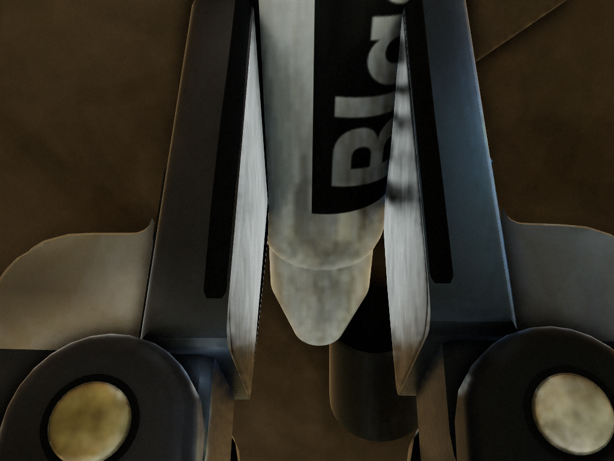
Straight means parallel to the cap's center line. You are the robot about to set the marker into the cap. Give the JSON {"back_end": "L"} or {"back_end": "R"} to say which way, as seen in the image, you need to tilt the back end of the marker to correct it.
{"back_end": "L"}
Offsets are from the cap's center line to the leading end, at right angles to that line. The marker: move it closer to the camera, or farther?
Farther
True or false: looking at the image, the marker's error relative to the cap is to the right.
False
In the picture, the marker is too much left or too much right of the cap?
Too much left
